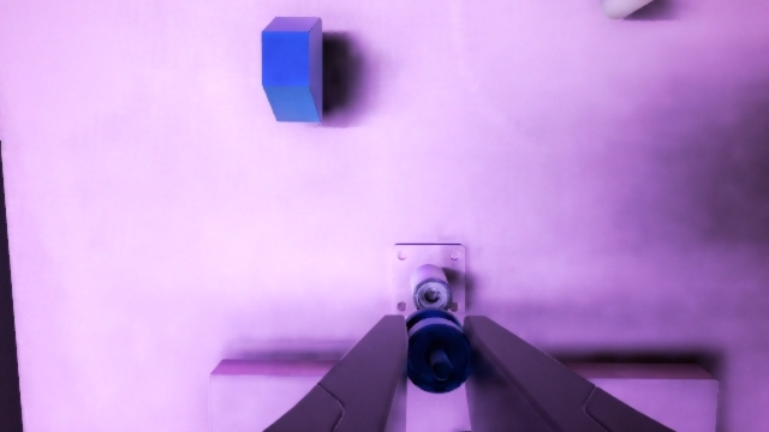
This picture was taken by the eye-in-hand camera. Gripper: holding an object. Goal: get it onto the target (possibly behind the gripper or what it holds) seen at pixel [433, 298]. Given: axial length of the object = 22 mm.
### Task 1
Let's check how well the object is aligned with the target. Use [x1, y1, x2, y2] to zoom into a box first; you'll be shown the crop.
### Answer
[330, 200, 540, 410]
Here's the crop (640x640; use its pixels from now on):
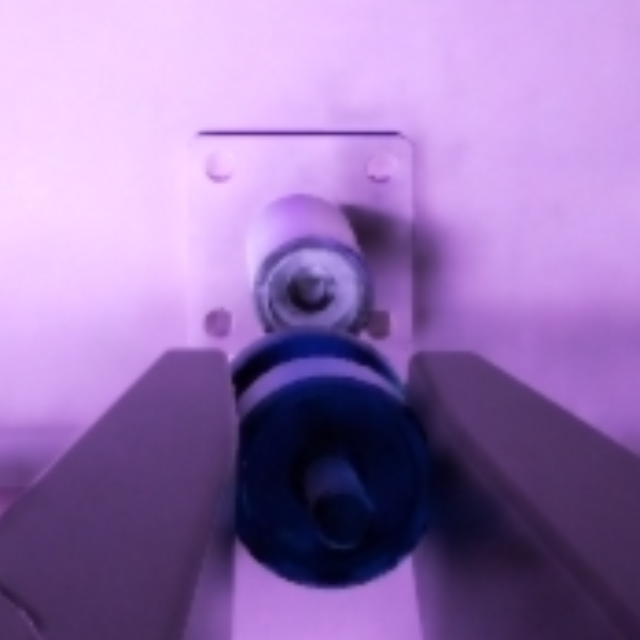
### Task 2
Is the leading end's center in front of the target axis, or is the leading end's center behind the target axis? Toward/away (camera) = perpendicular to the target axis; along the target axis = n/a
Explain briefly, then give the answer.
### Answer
Leading end at x=308, y=425, target at x=313, y=297
Gap along the axis ≈ 2.5 mm
Pushed straight on, it lands at x=306, y=412
Its miss has a component of 110.9 px away from the viewer
Scale that way ≈ 14.12 px/mm
Offset = 110.9 / 14.12 = 7.9 mm
Answer: behind
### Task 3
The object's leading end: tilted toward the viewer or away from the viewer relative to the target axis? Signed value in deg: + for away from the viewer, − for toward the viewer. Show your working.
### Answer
If it were straight, the object would be seen about 20° from end-on
It's seen about 14° from end-on
Its tail end leans 20 - 14 = 6° toward the viewer, so its leading end points away from the viewer
Answer: 6
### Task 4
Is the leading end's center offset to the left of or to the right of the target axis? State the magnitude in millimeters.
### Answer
2.2 mm left
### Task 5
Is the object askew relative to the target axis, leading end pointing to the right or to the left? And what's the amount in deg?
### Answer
2 deg left
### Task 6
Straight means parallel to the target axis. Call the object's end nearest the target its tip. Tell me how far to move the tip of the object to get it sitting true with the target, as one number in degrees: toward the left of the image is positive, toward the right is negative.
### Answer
-2°
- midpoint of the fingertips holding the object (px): x=294, y=428
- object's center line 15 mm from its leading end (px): x=331, y=485
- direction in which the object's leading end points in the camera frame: [0.00, -0.01, 1.00]
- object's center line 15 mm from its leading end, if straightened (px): x=326, y=512
